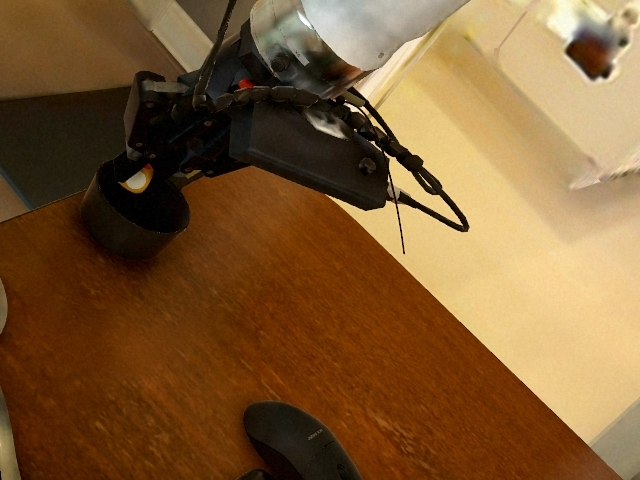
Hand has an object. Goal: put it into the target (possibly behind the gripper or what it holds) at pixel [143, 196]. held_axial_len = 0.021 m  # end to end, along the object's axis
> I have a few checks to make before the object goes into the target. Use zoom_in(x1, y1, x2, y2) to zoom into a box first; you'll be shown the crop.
zoom_in(0, 80, 240, 320)
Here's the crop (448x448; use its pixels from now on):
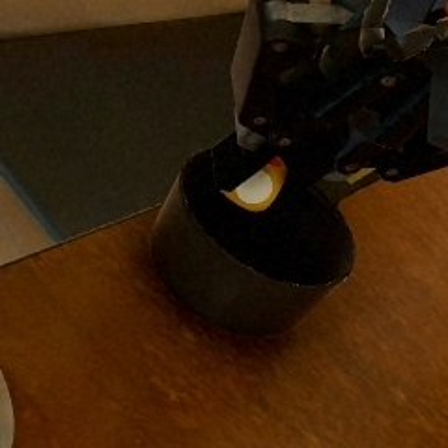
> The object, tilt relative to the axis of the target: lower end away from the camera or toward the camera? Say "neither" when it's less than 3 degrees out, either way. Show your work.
If it were straight, the object would be seen about 58° from end-on
It's seen about 72° from end-on
Its top leans 72 - 58 = 14° away from the camera, so its lower end points toward the camera
Answer: Toward
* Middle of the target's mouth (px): (267, 217)
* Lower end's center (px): (239, 197)
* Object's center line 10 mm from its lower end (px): (251, 178)
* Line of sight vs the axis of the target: 58 degrees
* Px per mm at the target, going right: 2.4
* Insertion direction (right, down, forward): [-0.56, 0.67, 0.49]
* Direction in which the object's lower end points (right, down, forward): [-0.56, 0.78, 0.27]
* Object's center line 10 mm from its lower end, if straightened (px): (251, 180)
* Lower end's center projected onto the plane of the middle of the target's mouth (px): (236, 201)
